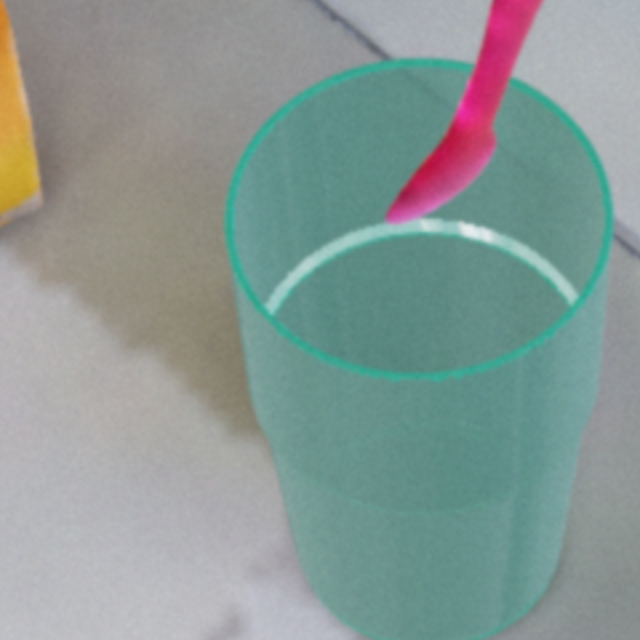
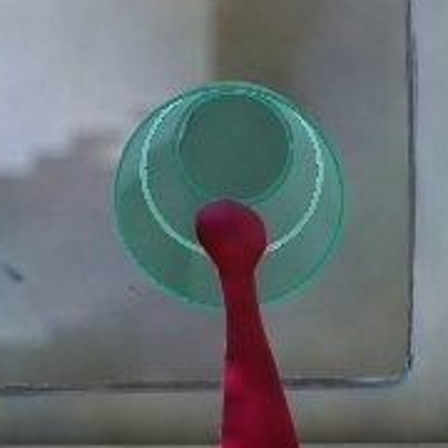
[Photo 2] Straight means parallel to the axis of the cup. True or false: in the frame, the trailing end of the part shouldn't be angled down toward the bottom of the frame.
True
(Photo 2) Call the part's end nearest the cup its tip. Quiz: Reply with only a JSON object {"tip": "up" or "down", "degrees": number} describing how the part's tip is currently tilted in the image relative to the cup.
{"tip": "up", "degrees": 14}
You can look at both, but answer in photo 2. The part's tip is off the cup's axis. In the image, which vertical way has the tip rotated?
Up
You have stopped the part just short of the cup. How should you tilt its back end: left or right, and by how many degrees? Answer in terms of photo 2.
Left, 5°
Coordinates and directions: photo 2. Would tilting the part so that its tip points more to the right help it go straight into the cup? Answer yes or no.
yes
